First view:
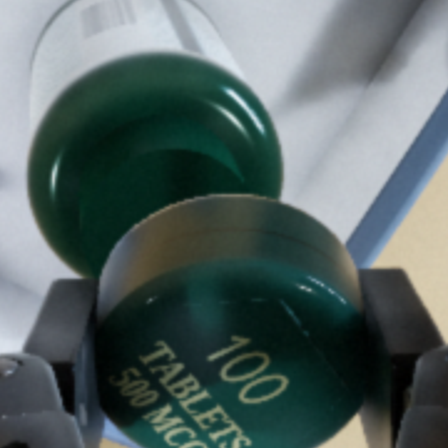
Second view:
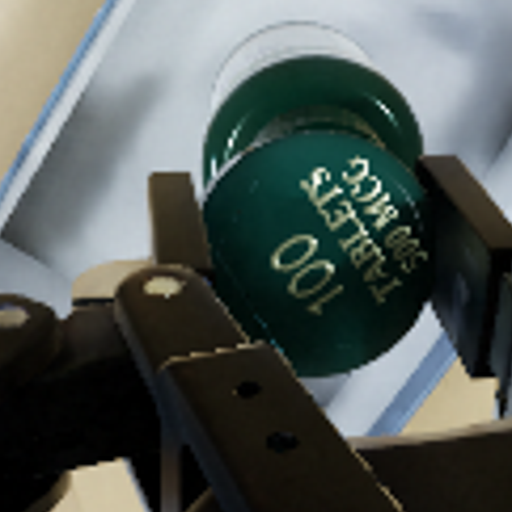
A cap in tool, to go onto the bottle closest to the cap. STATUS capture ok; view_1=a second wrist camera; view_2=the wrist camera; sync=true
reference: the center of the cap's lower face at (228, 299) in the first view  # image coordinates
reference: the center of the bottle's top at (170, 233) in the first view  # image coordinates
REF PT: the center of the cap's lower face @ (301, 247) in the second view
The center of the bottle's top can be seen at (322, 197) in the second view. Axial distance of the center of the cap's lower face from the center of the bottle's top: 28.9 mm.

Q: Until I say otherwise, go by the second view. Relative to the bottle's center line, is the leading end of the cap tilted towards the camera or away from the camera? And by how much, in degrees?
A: 11 deg away
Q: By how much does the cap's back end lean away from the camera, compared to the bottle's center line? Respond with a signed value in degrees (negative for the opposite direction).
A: -11
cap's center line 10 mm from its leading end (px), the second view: (311, 252)
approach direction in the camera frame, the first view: [-0.10, -0.42, 0.90]
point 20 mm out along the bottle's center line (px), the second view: (331, 226)
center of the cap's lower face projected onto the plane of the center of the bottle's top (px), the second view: (293, 202)
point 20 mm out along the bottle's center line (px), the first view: (183, 282)
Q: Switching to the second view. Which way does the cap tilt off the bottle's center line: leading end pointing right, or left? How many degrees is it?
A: 9 deg left
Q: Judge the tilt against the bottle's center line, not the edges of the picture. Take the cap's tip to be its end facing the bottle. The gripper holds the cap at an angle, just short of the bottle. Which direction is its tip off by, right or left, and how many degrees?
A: Left, 9 degrees
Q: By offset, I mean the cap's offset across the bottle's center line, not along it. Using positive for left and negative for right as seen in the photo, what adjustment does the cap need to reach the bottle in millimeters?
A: -5.9 mm
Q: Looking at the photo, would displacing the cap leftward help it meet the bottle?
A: No
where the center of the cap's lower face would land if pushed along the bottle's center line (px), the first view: (203, 226)
